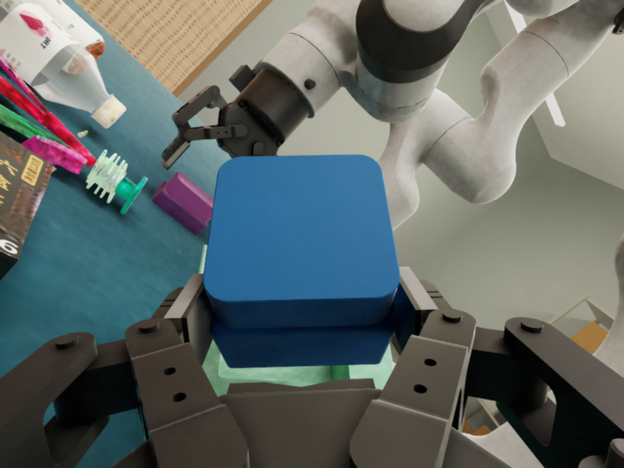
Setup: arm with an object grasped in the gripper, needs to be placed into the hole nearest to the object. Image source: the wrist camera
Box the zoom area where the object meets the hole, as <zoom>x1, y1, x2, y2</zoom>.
<zoom>130, 108, 490, 468</zoom>
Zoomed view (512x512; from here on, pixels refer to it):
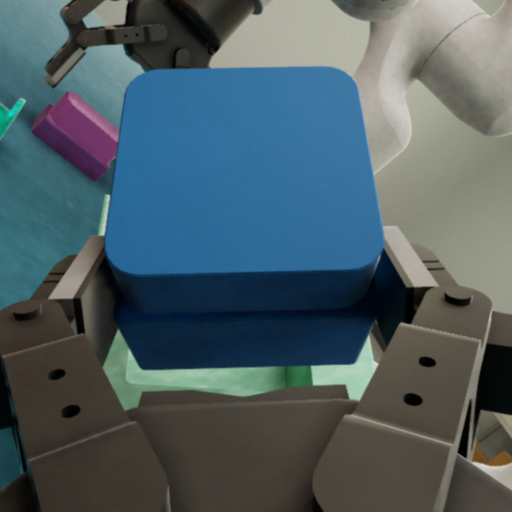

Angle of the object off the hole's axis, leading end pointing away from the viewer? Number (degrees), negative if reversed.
11

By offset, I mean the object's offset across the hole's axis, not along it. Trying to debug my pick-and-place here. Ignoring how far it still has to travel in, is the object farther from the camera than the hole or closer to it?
Closer

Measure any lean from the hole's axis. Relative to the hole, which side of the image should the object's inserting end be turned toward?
Left

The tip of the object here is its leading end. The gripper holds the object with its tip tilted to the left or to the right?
The tip is tilted to the right.
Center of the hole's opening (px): (223, 303)
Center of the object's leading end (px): (246, 267)
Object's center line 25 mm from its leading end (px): (245, 229)
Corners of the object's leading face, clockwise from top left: (154, 187), (335, 183), (358, 364), (137, 370)
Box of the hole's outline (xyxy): [124, 222, 313, 394]
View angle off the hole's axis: 31°
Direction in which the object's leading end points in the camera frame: [0.00, 0.57, 0.82]
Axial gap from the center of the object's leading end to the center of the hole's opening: 39.3 mm
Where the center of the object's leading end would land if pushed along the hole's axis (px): (222, 323)
